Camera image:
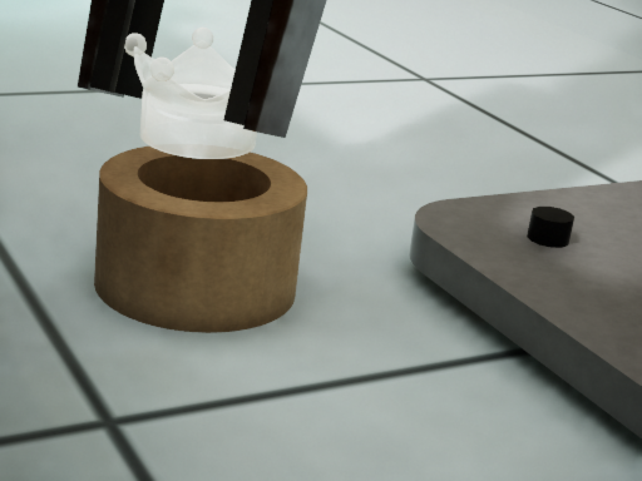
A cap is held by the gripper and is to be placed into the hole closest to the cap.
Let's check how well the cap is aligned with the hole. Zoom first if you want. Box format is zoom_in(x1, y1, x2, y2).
zoom_in(50, 10, 310, 270)
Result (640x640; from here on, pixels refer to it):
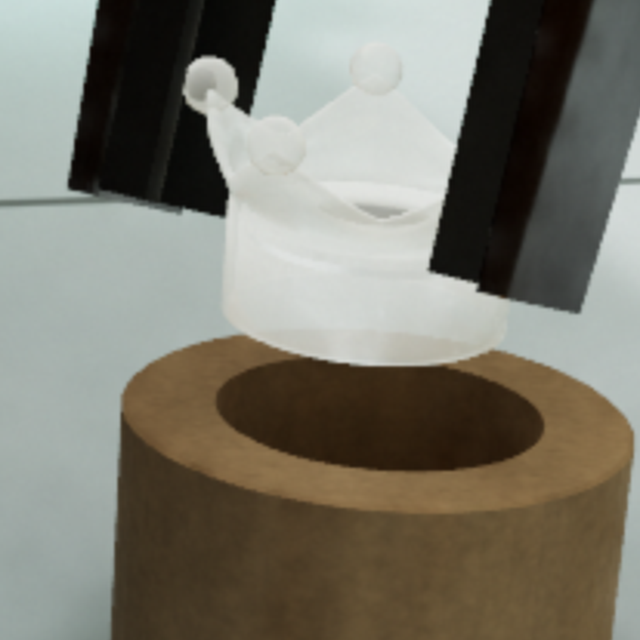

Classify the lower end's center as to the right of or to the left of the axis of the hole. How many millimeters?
left, 3 mm

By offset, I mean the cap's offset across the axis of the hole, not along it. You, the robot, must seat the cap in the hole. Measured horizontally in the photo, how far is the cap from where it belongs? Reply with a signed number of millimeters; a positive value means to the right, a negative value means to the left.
-3 mm

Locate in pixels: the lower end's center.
(364, 317)

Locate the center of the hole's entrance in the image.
(381, 411)

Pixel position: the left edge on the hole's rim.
(215, 397)

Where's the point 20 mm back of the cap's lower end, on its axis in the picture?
(376, 176)

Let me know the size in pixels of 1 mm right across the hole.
7.3

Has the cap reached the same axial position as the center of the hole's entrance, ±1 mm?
no

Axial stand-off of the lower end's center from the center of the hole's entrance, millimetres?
14 mm
